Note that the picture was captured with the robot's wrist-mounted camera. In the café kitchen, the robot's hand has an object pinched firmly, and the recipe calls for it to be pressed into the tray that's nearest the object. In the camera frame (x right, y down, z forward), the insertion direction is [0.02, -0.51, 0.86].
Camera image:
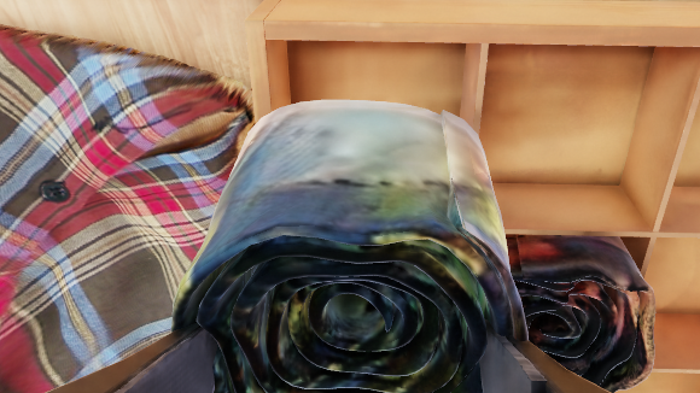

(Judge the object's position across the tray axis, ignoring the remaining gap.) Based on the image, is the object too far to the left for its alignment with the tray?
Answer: Yes
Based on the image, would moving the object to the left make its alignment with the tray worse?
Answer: Yes
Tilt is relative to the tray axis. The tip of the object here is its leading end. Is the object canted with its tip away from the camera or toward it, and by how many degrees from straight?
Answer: Tip toward the camera, 6°
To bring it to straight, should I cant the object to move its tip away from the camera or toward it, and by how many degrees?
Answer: Tip away from the camera, 6°
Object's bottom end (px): (364, 210)
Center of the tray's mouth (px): (372, 141)
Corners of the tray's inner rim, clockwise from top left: (264, 38), (482, 42), (463, 228), (281, 224)
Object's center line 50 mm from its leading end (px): (355, 327)
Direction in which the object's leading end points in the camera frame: [0.03, -0.60, 0.80]
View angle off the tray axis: 24°
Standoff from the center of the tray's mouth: 55.0 mm
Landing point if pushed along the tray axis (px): (370, 142)
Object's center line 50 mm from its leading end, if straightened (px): (355, 311)
